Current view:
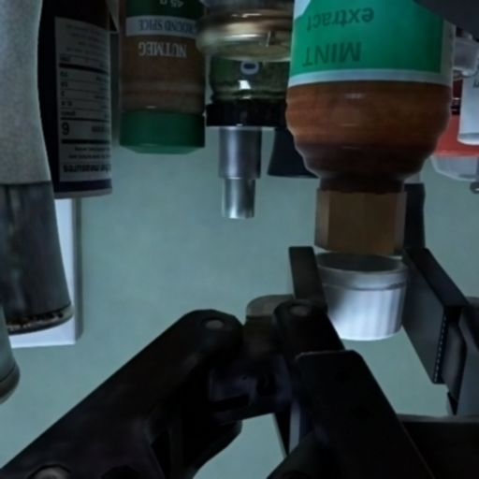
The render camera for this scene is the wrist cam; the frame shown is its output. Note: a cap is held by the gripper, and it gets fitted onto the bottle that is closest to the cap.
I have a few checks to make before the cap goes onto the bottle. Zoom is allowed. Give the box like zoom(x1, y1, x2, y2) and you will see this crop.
zoom(270, 200, 420, 350)
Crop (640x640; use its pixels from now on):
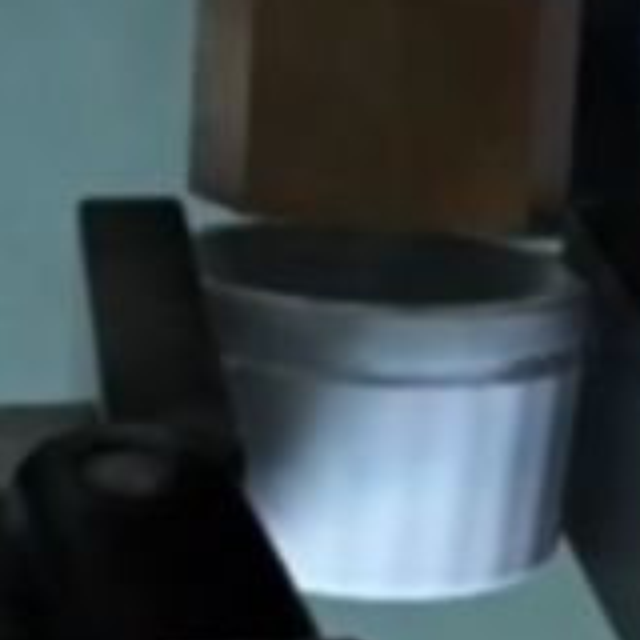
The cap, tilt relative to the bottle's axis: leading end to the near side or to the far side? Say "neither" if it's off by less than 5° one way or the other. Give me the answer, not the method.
neither
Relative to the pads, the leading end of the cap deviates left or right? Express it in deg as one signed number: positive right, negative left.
+0.4
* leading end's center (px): (366, 261)
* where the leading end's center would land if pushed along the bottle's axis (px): (370, 196)
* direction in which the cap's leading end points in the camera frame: [0.02, -0.98, -0.18]
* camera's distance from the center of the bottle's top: 16.6 cm
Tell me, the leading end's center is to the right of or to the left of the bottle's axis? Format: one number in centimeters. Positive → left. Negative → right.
+0.03
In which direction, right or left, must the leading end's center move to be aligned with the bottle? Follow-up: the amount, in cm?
right, 0.03 cm
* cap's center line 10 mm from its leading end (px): (358, 404)
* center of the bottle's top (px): (375, 200)
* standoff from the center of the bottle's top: 0.44 cm
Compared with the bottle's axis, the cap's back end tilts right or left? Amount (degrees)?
left, 0.2°
